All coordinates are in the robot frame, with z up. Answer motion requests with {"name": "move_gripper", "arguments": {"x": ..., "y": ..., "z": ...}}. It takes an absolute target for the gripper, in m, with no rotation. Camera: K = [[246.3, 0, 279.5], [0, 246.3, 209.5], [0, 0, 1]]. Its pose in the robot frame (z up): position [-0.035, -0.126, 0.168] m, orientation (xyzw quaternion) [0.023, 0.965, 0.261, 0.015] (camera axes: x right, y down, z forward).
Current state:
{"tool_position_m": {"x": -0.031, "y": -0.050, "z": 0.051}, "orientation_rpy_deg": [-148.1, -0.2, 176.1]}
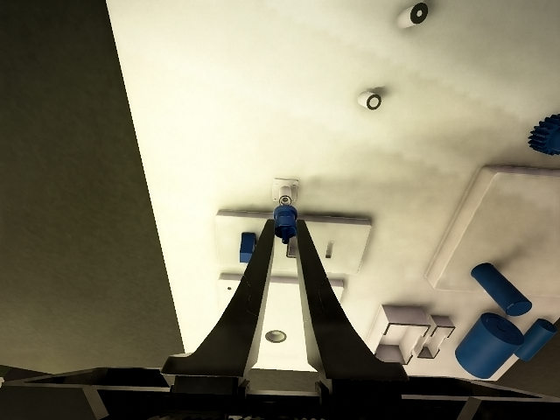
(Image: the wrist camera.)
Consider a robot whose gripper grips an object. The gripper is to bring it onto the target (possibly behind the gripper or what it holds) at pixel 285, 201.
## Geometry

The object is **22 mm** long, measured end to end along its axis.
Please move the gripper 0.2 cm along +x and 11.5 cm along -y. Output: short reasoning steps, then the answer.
Now at {"x": -0.031, "y": -0.050, "z": 0.051}
Move by {"x": 0.002, "y": -0.115, "z": 0.000}
x: -0.031 + 0.002 = -0.029
y: -0.050 - 0.115 = -0.165
z: 0.051 + 0.000 = 0.051
Answer: {"name": "move_gripper", "arguments": {"x": -0.029, "y": -0.165, "z": 0.051}}

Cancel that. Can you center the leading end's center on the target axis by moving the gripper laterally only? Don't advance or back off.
{"name": "move_gripper", "arguments": {"x": -0.031, "y": -0.048, "z": 0.051}}
